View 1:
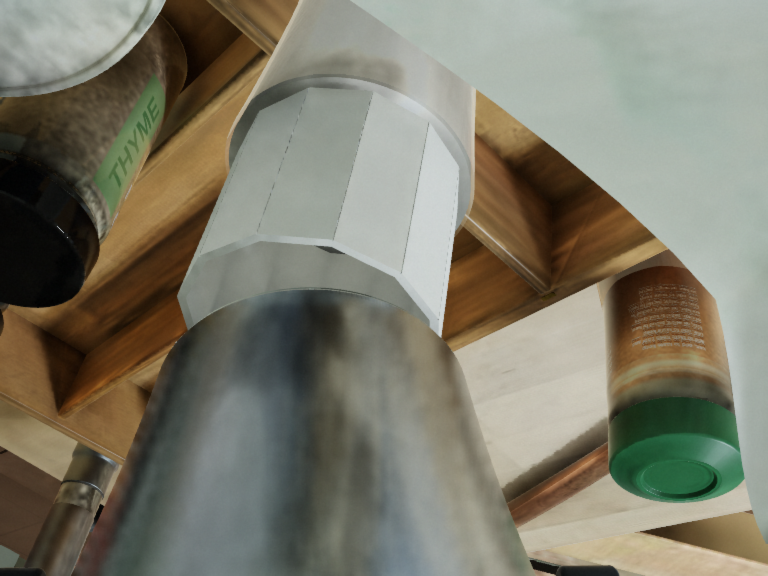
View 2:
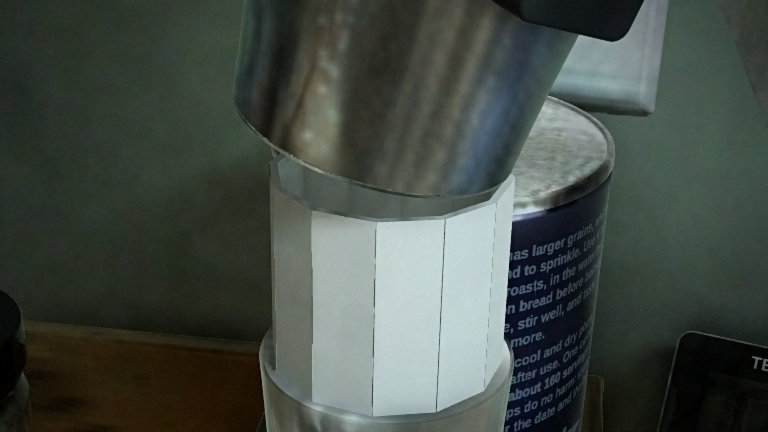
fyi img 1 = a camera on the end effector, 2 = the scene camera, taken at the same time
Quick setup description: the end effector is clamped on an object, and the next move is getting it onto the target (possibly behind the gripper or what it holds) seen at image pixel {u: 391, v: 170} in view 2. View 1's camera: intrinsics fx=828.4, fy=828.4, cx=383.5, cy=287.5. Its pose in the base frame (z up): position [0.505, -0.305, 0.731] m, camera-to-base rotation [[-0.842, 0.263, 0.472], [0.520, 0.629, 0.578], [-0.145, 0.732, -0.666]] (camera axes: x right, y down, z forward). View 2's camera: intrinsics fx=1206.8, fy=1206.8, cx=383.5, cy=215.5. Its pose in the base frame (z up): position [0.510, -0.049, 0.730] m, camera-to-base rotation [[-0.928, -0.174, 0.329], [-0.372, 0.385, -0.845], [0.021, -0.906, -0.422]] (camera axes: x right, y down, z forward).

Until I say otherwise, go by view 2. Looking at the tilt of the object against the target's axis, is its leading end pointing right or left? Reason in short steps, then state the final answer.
Leading end at (374, 125)
20 mm back along its center line: (406, 14)
If it were straight, that would be at (376, 7)
The difference has a component of 30.5 px right
At about 6.27 px/mm, that's 30.5 / 6.27 = 4.9 mm
Its rear end leans asin(4.9 / 20) = 14° that way, so its leading end points left
Final answer: Left

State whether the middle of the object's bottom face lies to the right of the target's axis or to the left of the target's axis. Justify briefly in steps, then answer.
Leading end at (374, 125), target at (391, 170)
Gap along the axis ≈ 10.4 mm
Pushed straight on, it lands at (373, 182)
Its miss has a component of 17.9 px left
Scale that way ≈ 5.8 px/mm
Offset = 17.9 / 5.8 = 3.1 mm
Final answer: Left

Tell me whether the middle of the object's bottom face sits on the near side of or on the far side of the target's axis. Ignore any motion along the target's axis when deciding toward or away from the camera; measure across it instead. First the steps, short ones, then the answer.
View 2: leading end at (374, 125), target at (391, 170)
View 1: leading end at (313, 406), target at (308, 330)
Let g be the gap along the axis, d the offset away from view 2's camera, and s the offset to the right in view 2
s ≈ -3.1 mm
In view 2 it looks 7.4 mm out along the axis: 0.92 g + 0.39 d = 7.4
In view 1 it looks 3.9 mm across the axis (right is positive): -0.92 d + 0.4 s = 3.9
Solving: g = 10.4 mm, d = -5.6 mm
Final answer: Near side

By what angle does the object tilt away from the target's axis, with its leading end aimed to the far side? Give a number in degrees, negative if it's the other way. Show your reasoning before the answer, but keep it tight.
If it were straight, the object would be seen about 69° from end-on
It's seen about 67° from end-on
Its rear end leans 69 - 67 = 2° to the near side, so its leading end points to the far side
Final answer: 2
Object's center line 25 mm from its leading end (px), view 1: (309, 542)
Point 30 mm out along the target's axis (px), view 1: (263, 498)
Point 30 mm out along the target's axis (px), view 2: (395, 1)
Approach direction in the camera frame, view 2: [-0.02, 0.91, 0.42]
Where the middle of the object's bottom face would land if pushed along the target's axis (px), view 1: (326, 354)
